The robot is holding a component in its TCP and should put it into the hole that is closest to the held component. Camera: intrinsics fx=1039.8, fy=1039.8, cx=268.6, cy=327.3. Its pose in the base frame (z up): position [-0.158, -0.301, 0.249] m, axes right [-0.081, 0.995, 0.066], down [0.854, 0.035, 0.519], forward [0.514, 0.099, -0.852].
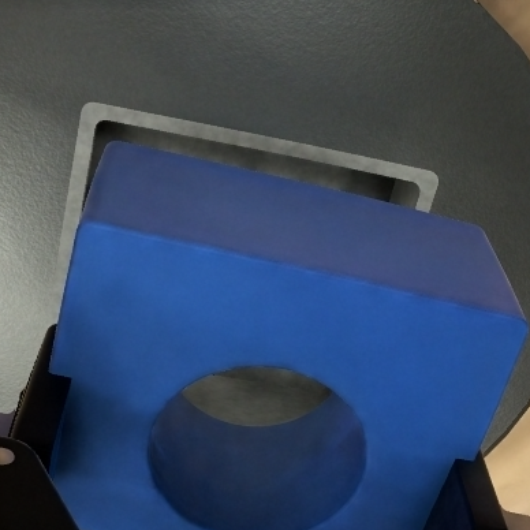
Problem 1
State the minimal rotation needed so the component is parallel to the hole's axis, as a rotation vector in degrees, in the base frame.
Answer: [-3, 1, 0]
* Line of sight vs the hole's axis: 30 deg
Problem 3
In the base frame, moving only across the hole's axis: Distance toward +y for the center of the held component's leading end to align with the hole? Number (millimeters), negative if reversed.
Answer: -3.6
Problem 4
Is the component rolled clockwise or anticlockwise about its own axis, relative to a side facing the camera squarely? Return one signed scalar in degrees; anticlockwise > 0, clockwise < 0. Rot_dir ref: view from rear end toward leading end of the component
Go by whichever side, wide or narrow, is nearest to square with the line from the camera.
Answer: -14
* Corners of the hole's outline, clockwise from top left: (95, 116), (425, 183), (337, 442), (50, 398)
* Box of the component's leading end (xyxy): [46, 134, 491, 519]
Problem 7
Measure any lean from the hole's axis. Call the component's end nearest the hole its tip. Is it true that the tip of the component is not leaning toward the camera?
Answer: Yes
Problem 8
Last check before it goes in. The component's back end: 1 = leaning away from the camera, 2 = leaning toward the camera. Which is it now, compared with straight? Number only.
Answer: 2
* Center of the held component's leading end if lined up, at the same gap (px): (235, 387)
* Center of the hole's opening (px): (228, 296)
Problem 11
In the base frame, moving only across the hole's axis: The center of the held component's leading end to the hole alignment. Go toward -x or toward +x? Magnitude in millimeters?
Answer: +x, 10.1 mm
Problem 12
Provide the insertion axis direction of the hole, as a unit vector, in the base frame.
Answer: [0.00, 0.00, -1.00]
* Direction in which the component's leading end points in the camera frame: [-0.01, -0.50, 0.87]
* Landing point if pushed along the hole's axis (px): (246, 259)
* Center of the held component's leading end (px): (255, 347)
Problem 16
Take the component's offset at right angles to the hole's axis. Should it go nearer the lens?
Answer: No
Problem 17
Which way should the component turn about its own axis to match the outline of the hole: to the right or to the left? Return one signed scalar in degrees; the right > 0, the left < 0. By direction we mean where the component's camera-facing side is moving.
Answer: -1
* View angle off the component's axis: 31 deg
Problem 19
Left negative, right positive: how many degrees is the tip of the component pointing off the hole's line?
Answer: 3°
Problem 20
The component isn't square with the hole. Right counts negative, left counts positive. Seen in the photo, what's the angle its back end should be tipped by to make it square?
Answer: -3°
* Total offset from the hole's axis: 10.8 mm
